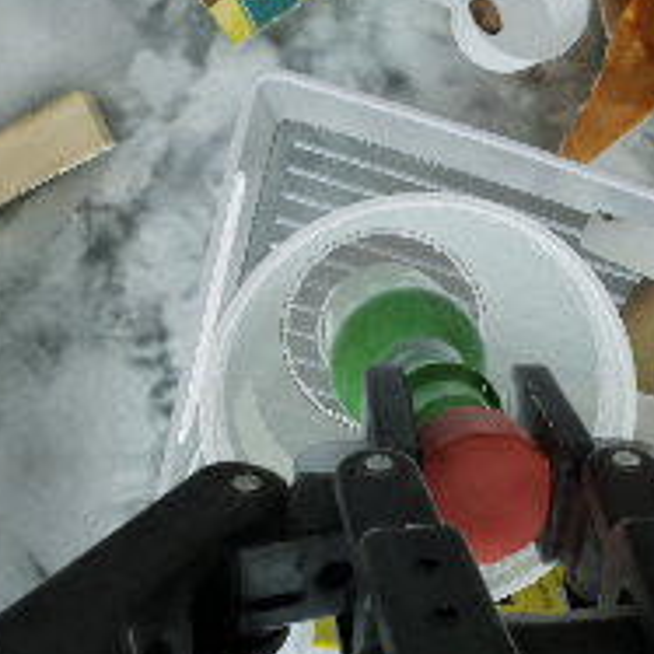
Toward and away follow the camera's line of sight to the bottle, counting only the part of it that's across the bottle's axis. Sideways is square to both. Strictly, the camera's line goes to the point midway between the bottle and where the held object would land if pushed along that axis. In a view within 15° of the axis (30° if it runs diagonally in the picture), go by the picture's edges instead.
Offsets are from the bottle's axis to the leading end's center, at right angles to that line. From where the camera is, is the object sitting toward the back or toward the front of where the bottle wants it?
front
